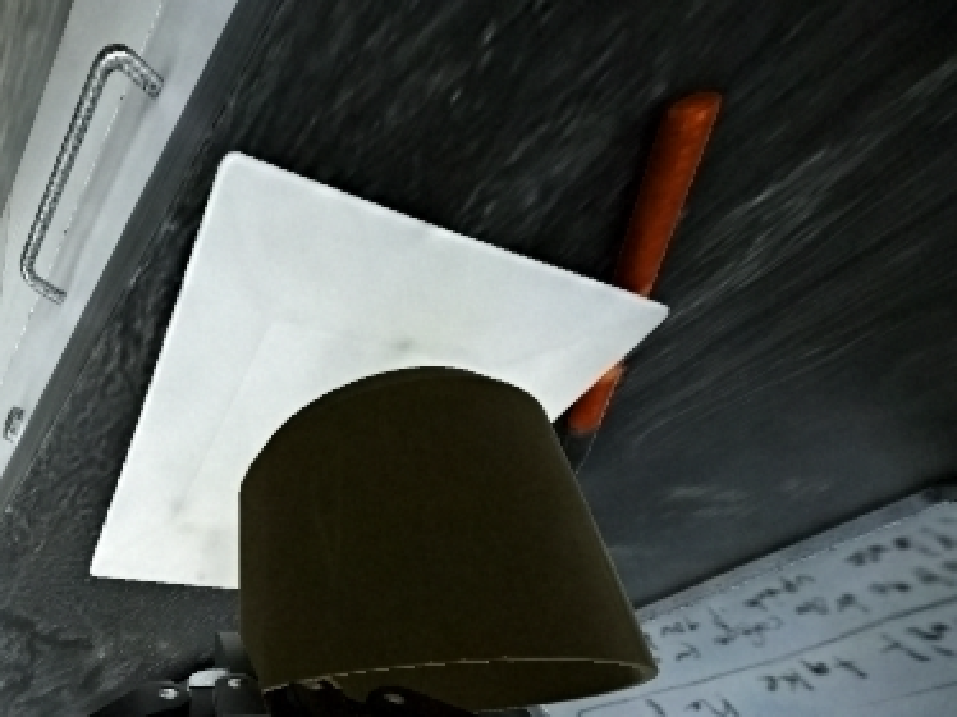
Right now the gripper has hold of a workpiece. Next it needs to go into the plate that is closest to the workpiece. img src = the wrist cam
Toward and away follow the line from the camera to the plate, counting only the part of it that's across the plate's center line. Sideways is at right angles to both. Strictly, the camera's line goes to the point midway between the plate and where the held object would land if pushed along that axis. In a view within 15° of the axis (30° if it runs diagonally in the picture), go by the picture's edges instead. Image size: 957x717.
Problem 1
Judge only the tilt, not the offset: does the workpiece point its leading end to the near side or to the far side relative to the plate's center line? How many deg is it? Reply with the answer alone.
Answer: Near side, 8°
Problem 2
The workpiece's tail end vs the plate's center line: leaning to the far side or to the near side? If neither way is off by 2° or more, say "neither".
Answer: Far side
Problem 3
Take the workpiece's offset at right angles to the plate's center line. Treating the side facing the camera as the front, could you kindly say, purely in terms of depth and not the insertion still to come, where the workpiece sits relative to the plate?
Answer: In front of it
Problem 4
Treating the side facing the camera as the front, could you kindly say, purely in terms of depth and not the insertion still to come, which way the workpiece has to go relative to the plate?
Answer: Toward the back
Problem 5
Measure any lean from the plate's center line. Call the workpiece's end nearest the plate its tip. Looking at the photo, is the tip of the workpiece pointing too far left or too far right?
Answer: It's pointing too far right.
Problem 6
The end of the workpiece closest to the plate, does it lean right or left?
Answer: It leans right.
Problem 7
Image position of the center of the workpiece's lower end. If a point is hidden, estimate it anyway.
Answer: (369, 450)
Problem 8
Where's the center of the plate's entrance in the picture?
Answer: (326, 464)
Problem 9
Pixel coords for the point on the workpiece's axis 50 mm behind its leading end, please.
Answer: (392, 573)
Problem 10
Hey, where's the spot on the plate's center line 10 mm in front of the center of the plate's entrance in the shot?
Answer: (333, 479)
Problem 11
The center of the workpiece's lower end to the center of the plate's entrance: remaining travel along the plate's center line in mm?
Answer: 28.1 mm
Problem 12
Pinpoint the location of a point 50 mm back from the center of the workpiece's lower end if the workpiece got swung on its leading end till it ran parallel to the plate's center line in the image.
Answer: (426, 552)
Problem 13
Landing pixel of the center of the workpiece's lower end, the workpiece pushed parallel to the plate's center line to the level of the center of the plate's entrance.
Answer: (344, 404)
